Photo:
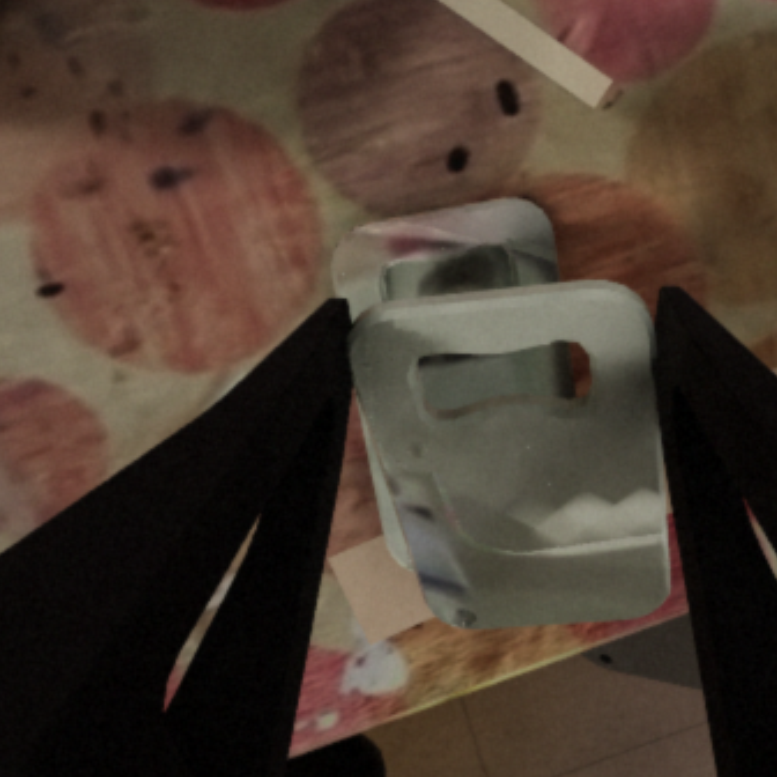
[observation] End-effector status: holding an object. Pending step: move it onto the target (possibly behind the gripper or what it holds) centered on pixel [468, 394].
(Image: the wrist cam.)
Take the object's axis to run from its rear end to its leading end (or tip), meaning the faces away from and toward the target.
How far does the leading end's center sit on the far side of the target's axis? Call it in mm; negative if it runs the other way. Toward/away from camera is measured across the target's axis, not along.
-0.4

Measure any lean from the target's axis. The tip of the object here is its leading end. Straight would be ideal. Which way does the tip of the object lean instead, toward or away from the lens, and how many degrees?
Toward the lens, 16°

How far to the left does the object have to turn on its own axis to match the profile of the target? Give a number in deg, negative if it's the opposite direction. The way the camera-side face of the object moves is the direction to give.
-1

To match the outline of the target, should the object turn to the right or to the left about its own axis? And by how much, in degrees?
1° right

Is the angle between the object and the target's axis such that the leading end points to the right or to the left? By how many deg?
13° right

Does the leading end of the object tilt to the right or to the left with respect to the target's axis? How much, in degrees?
13° right

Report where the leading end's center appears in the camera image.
(524, 469)

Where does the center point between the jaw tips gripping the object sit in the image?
(502, 320)

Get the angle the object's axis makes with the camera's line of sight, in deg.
51

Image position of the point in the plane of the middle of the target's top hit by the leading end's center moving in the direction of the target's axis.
(498, 384)

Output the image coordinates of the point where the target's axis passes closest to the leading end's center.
(487, 482)

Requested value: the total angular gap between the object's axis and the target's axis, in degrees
20
